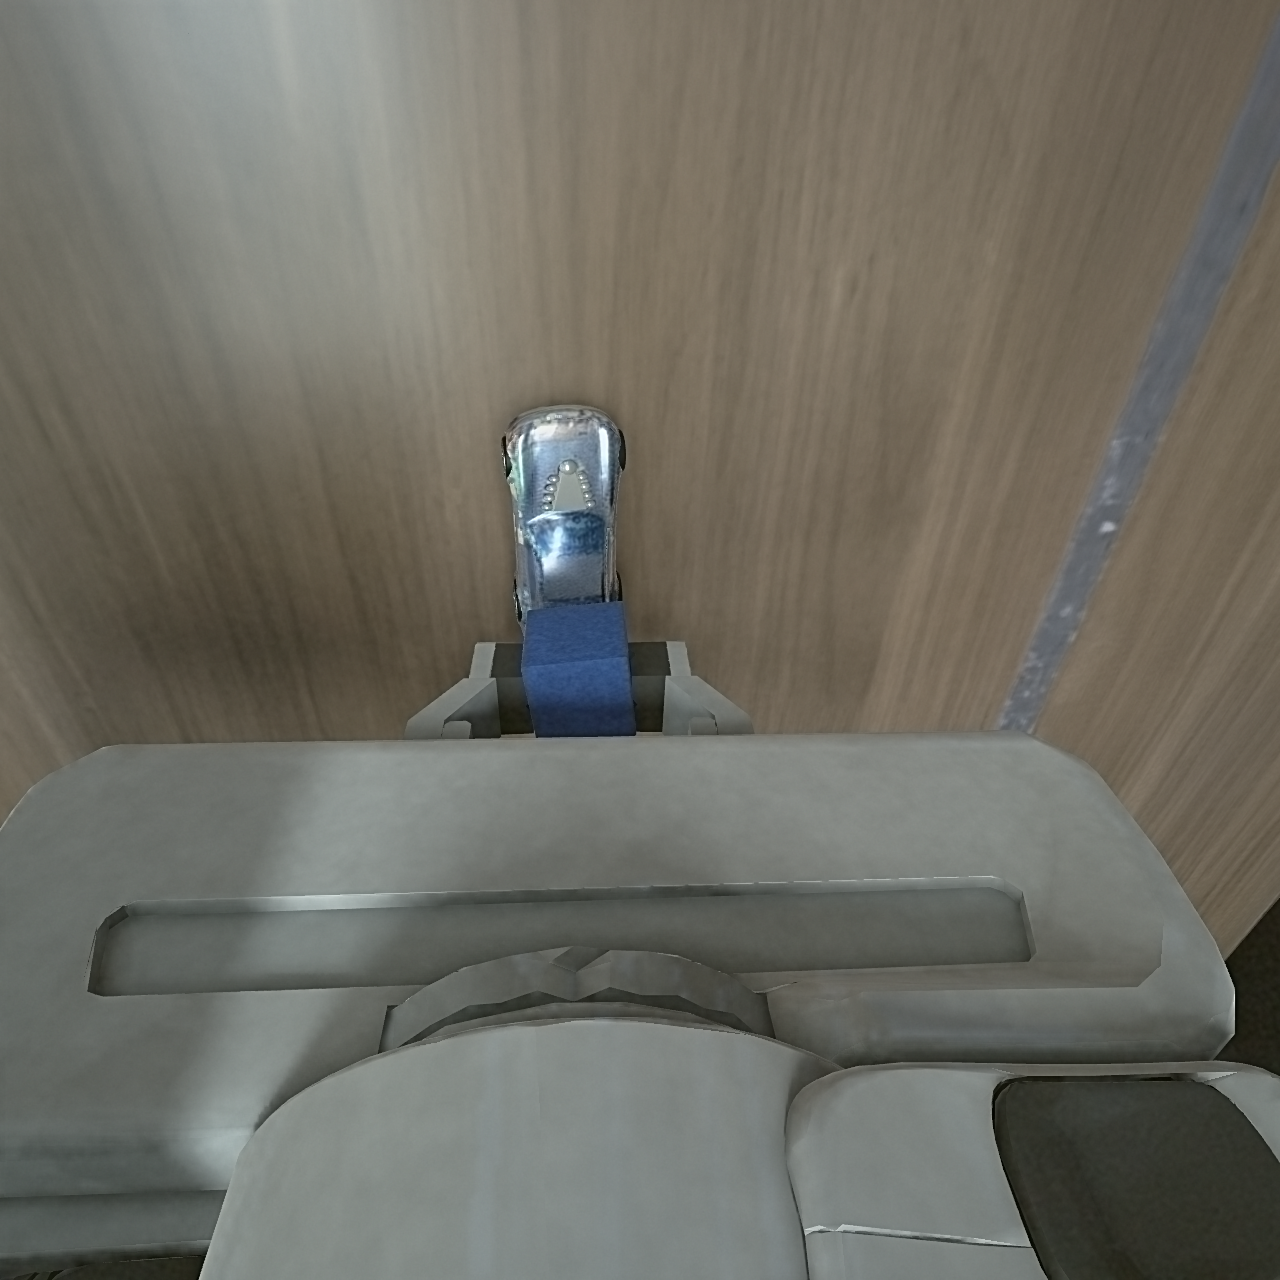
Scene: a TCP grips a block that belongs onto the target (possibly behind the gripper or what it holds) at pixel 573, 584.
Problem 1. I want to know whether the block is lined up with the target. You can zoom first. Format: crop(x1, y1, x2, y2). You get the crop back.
crop(460, 450, 720, 710)
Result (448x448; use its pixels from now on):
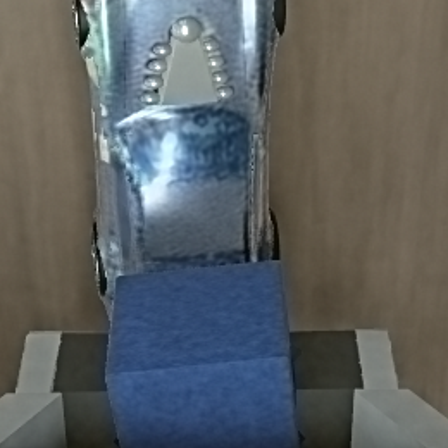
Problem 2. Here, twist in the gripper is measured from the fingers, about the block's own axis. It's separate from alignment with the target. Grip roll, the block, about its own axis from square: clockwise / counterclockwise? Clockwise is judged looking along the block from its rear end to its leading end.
counterclockwise
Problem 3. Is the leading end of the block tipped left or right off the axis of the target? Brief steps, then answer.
Leading end at (208, 333)
20 mm back along its center line: (208, 415)
If it were straight, that would be at (231, 416)
The difference has a component of 21.7 px left
At about 7.03 px/mm, that's 21.7 / 7.03 = 3.1 mm
Its rear end leans asin(3.1 / 20) = 9° that way, so its leading end points right
So: right
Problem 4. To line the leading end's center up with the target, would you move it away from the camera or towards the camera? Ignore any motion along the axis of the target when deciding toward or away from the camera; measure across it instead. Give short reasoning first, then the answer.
Leading end at (208, 333), target at (194, 231)
Gap along the axis ≈ 25.9 mm
Pushed straight on, it lands at (183, 242)
Its miss has a component of 7.9 px away from the camera
Scale that way ≈ 4.93 px/mm
Offset = 7.9 / 4.93 = 1.6 mm
So: towards
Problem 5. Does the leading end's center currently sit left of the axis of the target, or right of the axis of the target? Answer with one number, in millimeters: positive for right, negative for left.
-2.3
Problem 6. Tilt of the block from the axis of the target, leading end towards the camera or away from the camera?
away
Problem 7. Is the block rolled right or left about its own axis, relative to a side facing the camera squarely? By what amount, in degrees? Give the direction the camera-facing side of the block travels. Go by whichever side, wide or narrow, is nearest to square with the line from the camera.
7 deg left
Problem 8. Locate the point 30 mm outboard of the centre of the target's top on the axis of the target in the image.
(225, 337)
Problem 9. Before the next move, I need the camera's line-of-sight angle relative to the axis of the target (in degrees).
34
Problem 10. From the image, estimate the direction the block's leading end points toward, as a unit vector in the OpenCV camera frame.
[-0.06, -0.58, 0.81]
